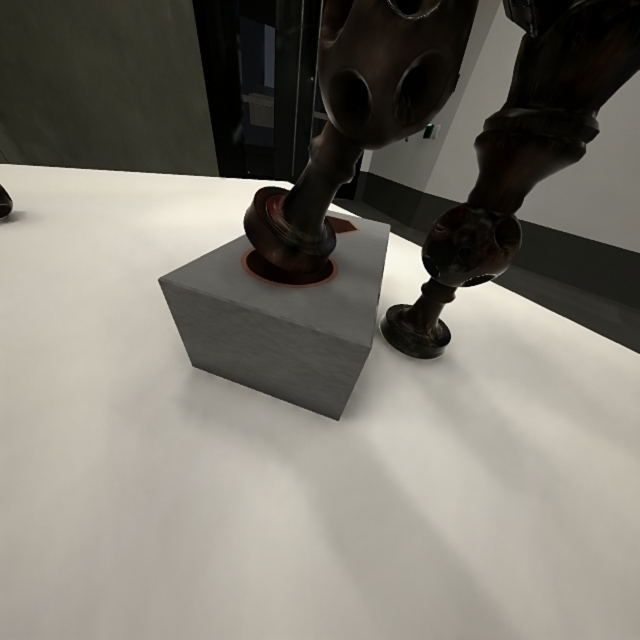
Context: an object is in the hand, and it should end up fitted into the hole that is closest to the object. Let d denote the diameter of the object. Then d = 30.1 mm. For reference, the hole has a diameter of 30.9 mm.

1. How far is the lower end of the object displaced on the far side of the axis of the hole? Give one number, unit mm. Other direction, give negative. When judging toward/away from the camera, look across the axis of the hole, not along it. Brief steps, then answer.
Lower end at (287, 240), hole at (291, 261)
Gap along the axis ≈ 6.9 mm
Pushed straight in, it lands at (287, 259)
Its miss has a component of 2.1 px away from the camera
Scale that way ≈ 1.24 px/mm
Offset = 2.1 / 1.24 = 1.7 mm
Final answer: 1.7
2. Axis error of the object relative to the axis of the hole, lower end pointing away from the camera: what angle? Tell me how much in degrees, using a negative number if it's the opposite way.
17
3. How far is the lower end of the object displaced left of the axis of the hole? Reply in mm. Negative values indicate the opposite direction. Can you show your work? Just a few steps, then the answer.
Lower end at (287, 240), hole at (291, 261)
Gap along the axis ≈ 6.9 mm
Pushed straight in, it lands at (287, 259)
Its miss has a component of 4.5 px left
Scale that way ≈ 2.79 px/mm
Offset = 4.5 / 2.79 = 1.6 mm
Final answer: 1.6
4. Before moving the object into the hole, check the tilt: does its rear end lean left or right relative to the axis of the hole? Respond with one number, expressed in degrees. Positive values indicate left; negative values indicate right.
-22
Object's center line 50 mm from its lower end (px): (404, 27)
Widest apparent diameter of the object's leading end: 93 px
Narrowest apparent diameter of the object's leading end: 53 px
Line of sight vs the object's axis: 55 deg
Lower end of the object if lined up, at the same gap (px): (292, 242)
